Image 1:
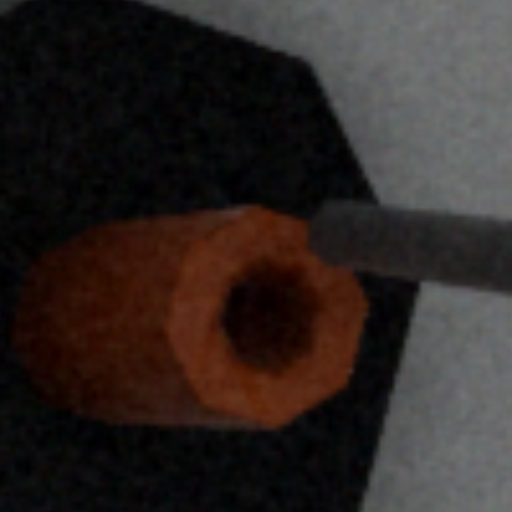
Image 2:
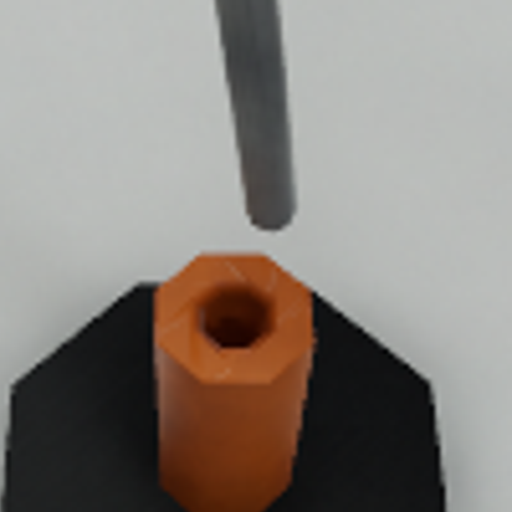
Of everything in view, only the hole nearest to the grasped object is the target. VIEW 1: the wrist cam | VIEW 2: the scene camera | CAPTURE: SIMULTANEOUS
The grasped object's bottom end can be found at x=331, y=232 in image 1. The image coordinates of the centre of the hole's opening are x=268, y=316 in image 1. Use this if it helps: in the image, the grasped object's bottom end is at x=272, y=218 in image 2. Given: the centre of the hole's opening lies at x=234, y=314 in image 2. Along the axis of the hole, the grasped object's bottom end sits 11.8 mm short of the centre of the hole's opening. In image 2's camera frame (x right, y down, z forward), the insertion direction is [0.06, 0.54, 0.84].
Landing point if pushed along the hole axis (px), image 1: x=278, y=238
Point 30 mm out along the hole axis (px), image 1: x=409, y=309
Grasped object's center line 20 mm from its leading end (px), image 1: x=409, y=243
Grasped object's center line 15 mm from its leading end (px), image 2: x=263, y=139

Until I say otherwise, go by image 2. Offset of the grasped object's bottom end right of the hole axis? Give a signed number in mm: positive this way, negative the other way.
4

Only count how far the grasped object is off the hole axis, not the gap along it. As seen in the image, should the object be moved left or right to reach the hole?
Left
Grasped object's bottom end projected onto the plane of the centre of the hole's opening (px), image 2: x=267, y=275

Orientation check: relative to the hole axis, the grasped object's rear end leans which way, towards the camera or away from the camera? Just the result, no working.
Towards

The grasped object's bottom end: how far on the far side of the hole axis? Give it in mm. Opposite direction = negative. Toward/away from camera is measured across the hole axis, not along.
7

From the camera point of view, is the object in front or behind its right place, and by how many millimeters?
Behind, 7 mm

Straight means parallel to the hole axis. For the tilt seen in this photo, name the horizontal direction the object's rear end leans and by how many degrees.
Left, 6.8°

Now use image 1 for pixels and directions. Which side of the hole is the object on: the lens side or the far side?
the far side

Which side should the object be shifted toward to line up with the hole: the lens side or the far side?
the lens side

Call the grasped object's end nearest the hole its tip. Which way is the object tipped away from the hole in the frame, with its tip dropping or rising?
rising

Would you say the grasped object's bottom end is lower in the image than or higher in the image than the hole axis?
Higher

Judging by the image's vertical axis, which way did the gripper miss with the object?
Up
